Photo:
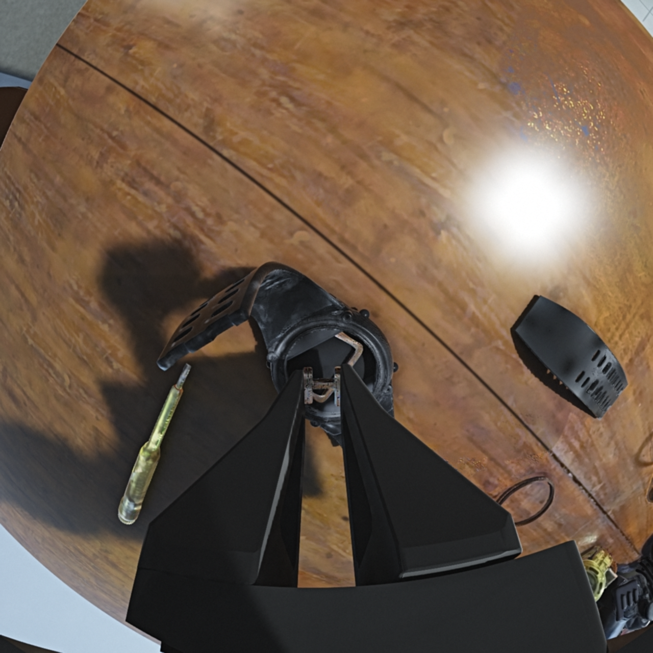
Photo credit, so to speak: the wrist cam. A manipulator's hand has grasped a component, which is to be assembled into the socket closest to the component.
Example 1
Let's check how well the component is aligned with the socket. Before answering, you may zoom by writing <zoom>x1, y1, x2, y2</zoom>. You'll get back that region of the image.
<zoom>260, 290, 420, 450</zoom>
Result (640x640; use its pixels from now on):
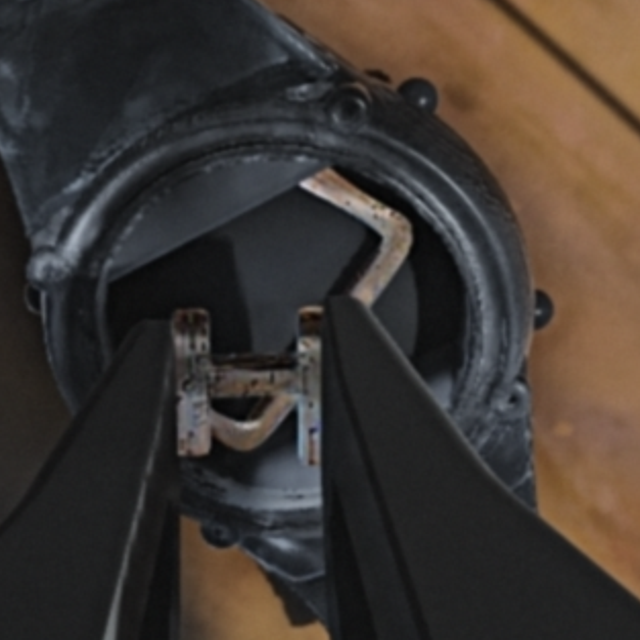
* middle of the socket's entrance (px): (279, 339)
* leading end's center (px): (253, 380)
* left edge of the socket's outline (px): (91, 300)
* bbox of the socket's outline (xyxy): [92, 156, 472, 502]
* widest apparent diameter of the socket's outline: 382 px
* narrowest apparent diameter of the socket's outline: 344 px
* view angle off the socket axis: 24.8 deg
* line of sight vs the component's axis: 22.4 deg
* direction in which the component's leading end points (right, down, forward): [-0.01, -0.22, 0.98]
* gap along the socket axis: 9.5 mm
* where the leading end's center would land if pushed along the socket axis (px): (263, 335)
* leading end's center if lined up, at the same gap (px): (271, 383)
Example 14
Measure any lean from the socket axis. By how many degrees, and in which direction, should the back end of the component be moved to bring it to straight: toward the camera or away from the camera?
4.8°, away from the camera
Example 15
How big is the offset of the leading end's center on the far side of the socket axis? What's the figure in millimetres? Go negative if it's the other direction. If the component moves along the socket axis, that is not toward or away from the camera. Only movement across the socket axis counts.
0.0
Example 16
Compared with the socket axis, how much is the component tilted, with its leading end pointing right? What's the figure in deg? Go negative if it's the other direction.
-4.8
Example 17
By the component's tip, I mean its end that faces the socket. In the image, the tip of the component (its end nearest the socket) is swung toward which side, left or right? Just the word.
left
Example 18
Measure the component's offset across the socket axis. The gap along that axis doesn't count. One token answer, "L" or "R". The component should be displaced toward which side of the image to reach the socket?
R
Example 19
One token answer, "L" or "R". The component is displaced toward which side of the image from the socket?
L
